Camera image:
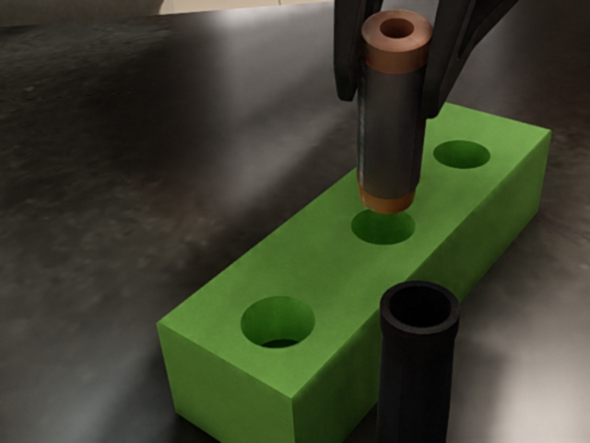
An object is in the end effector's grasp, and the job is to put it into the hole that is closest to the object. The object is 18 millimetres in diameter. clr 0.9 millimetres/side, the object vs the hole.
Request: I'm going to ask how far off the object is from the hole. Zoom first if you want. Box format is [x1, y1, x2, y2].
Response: [190, 0, 550, 360]
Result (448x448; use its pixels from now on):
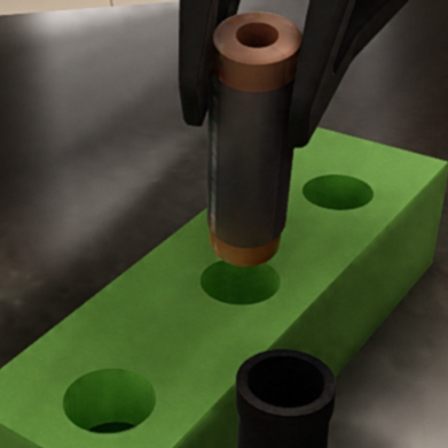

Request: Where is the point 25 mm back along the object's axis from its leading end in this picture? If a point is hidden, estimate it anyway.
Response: (249, 163)

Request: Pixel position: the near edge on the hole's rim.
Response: (239, 305)

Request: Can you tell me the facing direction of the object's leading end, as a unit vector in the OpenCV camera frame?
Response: [0.06, 0.64, 0.77]

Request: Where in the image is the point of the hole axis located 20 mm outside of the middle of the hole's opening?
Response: (241, 211)

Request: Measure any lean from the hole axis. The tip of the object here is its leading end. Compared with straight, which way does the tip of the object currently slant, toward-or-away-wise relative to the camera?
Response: Away from the camera

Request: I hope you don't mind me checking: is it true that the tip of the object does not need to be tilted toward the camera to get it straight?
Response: No

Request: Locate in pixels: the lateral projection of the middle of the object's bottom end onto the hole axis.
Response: (241, 236)

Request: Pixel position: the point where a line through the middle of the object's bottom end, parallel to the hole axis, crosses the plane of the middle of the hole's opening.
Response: (243, 286)

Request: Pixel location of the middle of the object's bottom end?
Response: (244, 241)

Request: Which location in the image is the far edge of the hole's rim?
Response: (240, 257)

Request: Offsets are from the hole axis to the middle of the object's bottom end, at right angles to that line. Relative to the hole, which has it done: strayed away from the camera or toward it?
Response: toward

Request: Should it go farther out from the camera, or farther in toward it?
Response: Farther out from the camera, 2.2 mm.

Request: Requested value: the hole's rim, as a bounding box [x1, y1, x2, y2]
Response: [200, 257, 280, 304]

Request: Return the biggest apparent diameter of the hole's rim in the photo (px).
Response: 80

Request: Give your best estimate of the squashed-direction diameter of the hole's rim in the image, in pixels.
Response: 47

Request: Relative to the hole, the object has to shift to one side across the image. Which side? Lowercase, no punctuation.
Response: left

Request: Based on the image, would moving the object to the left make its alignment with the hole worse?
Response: No

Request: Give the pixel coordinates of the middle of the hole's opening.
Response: (240, 280)

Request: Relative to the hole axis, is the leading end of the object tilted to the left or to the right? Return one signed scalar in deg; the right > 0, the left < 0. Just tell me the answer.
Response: -1
